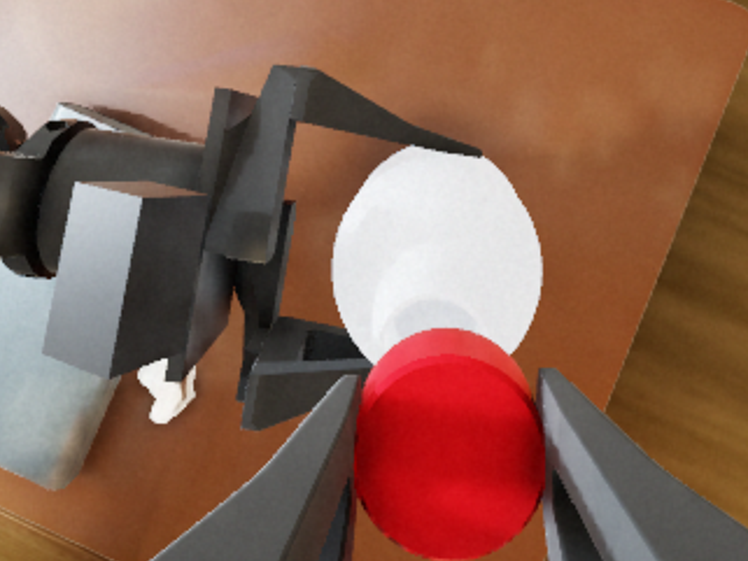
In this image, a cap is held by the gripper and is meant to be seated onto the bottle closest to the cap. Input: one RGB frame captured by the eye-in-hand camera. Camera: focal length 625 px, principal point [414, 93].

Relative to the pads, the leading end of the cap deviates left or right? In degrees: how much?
0 degrees
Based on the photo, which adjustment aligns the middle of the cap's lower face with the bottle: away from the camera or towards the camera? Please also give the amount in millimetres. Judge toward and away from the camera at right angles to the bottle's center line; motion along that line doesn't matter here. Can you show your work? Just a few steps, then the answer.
Leading end at [446, 417], bottle at [434, 350]
Gap along the axis ≈ 24.3 mm
Pushed straight on, it lands at [445, 367]
Its miss has a component of 16.3 px away from the camera
Scale that way ≈ 4.75 px/mm
Offset = 16.3 / 4.75 = 3.4 mm
Final answer: Towards, 3.4 mm
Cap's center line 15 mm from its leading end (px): [449, 458]
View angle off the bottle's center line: 18 degrees
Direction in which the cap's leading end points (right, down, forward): [0.02, 0.09, 1.00]
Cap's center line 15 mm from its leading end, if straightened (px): [447, 460]
